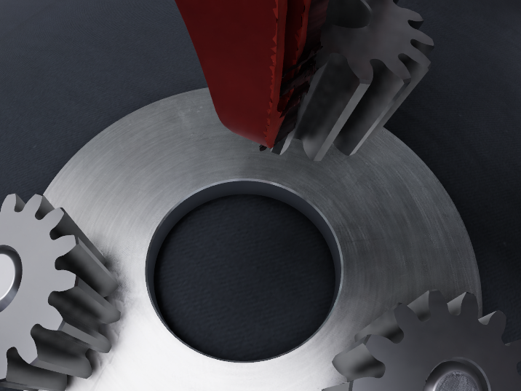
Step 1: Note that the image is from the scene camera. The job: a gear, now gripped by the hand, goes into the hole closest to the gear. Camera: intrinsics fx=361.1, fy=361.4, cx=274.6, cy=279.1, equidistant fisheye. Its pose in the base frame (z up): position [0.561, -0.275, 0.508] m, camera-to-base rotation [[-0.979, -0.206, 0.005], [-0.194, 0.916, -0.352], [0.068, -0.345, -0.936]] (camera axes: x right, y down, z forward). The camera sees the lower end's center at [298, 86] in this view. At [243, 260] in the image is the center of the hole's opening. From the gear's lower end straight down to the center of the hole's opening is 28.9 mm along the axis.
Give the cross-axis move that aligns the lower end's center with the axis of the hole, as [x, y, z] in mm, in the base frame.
[5.0, 34.4, 0.0]

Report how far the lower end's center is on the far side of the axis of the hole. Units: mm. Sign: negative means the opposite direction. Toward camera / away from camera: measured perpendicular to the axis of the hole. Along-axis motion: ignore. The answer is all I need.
33

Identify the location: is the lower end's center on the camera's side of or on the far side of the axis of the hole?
Far side

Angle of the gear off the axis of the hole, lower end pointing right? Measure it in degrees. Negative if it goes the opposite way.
-9

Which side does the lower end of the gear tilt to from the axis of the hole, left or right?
Left

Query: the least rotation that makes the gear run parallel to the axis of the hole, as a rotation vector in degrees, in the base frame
[6, 9, 0]

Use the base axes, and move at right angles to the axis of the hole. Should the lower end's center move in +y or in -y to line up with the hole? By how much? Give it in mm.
34 mm +y

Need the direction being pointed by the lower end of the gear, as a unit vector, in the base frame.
[0.16, -0.10, -0.98]

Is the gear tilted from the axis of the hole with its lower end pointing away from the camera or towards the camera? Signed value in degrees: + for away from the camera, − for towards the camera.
7

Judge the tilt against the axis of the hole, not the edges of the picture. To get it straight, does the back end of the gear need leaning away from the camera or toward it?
Away from the camera

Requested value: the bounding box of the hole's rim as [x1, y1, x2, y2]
[147, 179, 341, 360]

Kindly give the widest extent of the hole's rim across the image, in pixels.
195

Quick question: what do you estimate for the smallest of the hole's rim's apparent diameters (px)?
180

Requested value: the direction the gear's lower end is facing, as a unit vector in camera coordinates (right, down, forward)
[-0.21, 0.21, 0.96]

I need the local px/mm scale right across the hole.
3.9

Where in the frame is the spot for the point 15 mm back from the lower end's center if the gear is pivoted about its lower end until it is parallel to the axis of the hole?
[307, 34]

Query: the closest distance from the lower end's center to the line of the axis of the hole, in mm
35

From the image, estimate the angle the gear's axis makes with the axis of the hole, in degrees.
11
